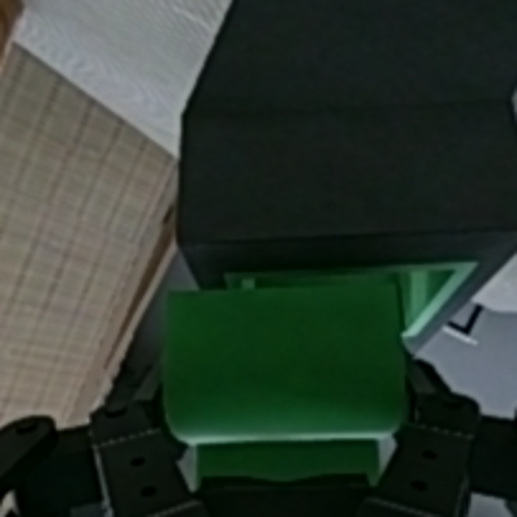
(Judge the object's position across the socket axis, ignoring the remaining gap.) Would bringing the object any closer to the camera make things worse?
Yes
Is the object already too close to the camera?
Yes
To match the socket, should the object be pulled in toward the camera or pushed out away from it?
Pushed out
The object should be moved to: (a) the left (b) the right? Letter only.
b
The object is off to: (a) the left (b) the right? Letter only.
a
